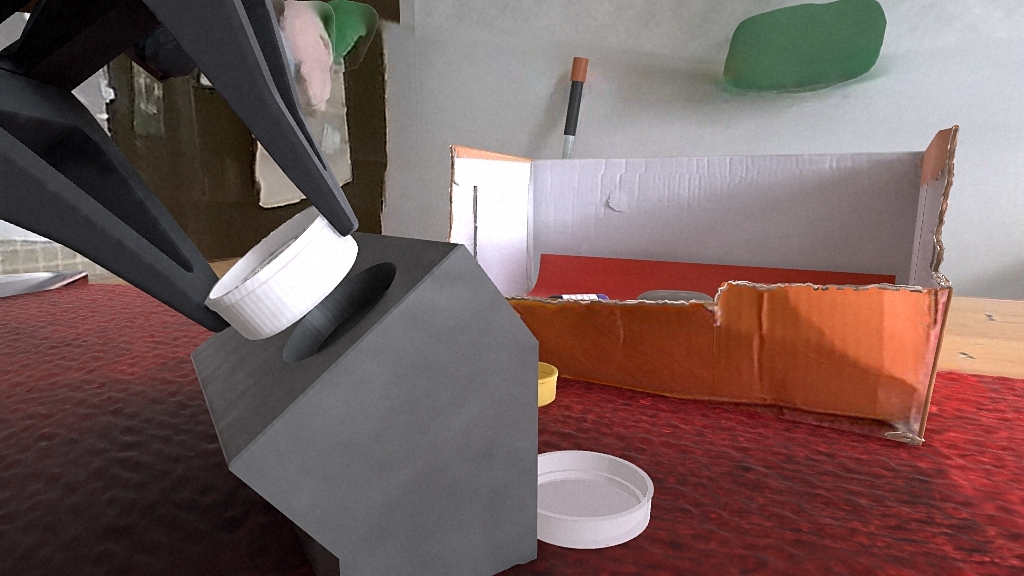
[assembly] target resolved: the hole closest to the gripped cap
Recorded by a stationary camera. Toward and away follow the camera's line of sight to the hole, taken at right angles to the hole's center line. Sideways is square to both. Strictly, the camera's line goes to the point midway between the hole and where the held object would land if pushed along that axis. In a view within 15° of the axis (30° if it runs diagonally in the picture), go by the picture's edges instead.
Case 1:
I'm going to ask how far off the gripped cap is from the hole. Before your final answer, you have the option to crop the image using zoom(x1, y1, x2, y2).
zoom(180, 140, 430, 390)
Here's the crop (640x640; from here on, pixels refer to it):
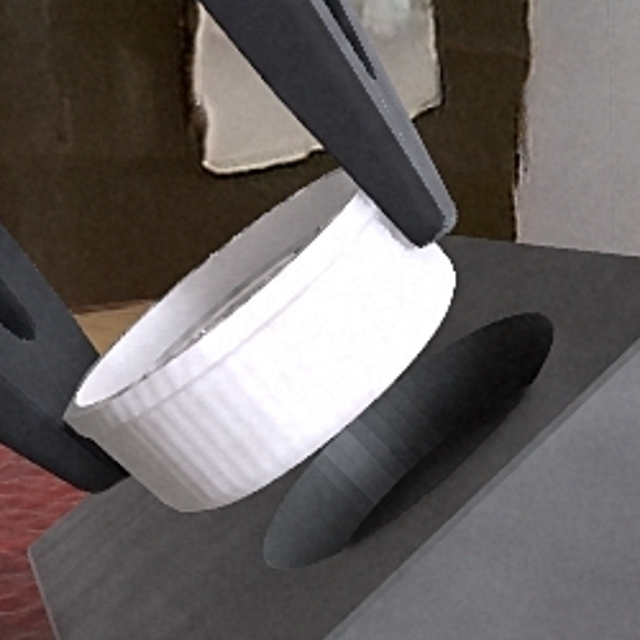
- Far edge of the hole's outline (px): (374, 400)
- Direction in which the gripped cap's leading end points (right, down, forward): [0.55, 0.72, 0.42]
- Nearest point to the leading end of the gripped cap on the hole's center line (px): (350, 371)
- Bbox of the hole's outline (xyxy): [263, 312, 553, 569]
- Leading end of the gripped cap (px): (323, 391)
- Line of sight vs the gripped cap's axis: 77 degrees
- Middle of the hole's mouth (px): (408, 434)
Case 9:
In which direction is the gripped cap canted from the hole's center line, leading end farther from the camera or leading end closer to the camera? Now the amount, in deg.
0 degrees
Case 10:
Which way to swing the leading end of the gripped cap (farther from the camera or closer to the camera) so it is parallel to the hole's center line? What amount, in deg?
0 degrees
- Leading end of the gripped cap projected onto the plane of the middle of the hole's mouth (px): (382, 453)
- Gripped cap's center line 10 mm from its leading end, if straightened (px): (248, 312)
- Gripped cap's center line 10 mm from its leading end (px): (247, 312)
